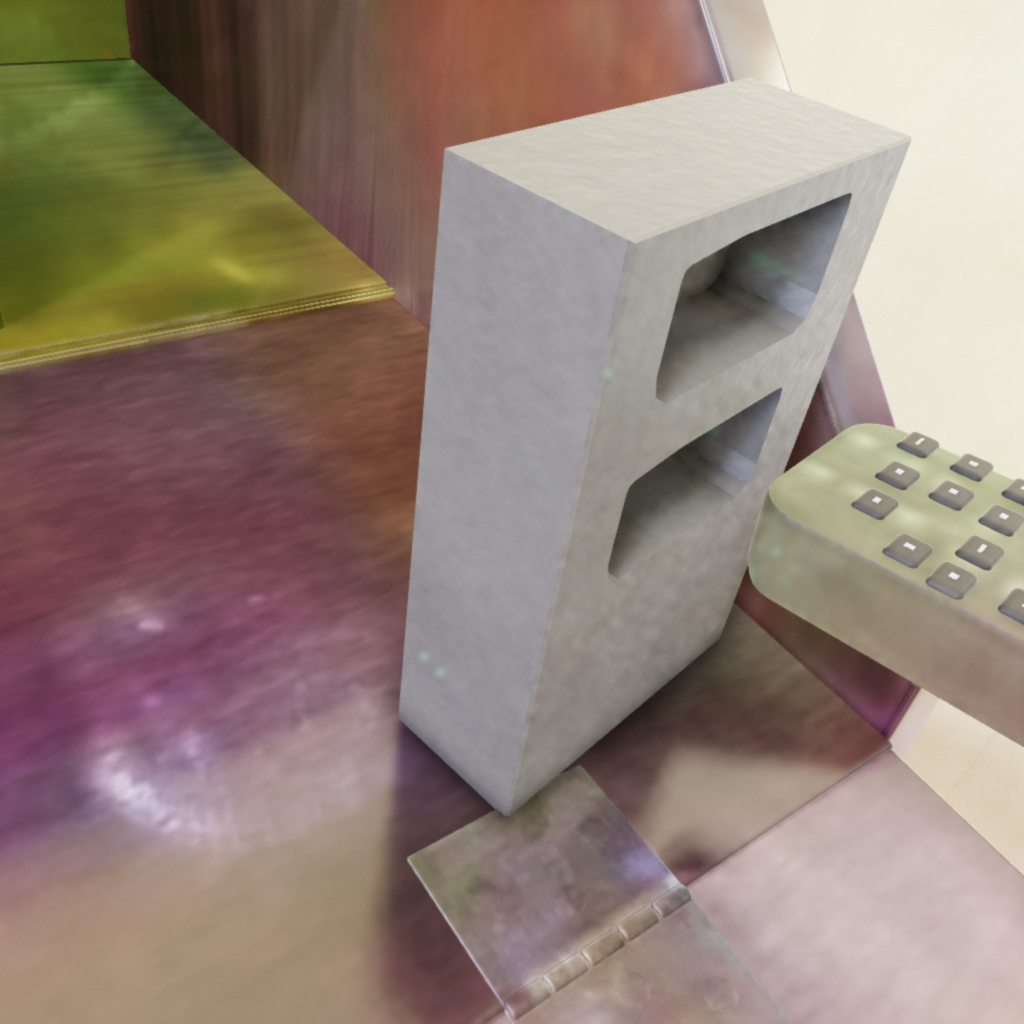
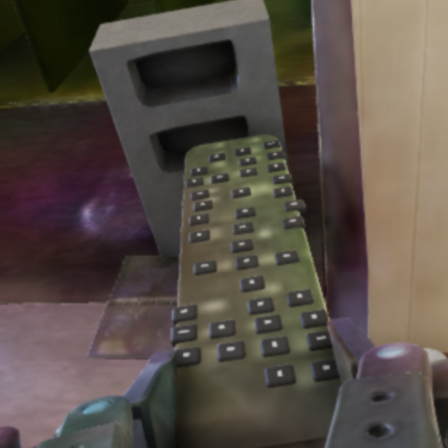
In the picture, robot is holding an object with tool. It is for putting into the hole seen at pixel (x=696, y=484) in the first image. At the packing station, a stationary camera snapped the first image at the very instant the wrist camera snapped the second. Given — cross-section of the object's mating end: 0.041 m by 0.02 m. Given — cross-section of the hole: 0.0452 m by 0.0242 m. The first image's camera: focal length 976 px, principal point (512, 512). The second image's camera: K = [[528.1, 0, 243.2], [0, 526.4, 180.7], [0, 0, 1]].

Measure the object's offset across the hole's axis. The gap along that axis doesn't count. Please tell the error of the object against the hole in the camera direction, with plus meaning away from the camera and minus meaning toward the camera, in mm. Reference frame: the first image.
+11.9 mm

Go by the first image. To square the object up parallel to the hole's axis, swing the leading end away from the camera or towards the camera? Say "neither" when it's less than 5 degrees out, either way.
neither

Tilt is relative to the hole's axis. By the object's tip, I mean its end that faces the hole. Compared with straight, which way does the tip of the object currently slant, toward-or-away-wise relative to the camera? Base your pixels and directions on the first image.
Away from the camera

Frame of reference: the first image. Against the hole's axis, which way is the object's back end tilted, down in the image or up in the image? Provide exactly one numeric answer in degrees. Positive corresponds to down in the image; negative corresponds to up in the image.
-3.7

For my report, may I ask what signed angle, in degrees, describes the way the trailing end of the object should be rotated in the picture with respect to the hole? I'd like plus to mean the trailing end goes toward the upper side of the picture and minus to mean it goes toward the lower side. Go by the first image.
-3.7°

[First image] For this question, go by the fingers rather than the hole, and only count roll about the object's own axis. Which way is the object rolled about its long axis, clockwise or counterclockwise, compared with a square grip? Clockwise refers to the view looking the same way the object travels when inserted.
clockwise

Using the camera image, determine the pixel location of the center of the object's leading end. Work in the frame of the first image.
(798, 491)

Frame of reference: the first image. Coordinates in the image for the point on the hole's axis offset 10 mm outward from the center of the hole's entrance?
(743, 513)

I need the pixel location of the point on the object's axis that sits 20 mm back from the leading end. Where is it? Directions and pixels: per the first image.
(903, 544)

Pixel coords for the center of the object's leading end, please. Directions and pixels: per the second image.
(234, 156)

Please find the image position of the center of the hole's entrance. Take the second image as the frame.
(201, 145)

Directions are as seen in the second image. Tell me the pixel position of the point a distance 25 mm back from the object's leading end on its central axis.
(237, 185)

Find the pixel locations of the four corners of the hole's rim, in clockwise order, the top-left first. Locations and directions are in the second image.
(147, 132), (245, 114), (253, 158), (160, 174)

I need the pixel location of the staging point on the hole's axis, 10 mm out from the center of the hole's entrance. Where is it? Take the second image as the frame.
(202, 157)

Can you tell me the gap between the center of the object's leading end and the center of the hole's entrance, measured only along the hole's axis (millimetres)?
12.5

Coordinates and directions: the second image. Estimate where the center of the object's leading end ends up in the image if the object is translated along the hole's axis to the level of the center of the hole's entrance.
(232, 141)

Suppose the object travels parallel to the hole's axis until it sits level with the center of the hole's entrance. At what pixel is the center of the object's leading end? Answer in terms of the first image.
(740, 457)

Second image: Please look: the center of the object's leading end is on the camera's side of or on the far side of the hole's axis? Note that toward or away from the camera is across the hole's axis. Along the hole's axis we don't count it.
camera's side

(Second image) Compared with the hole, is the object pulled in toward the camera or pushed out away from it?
Pulled in
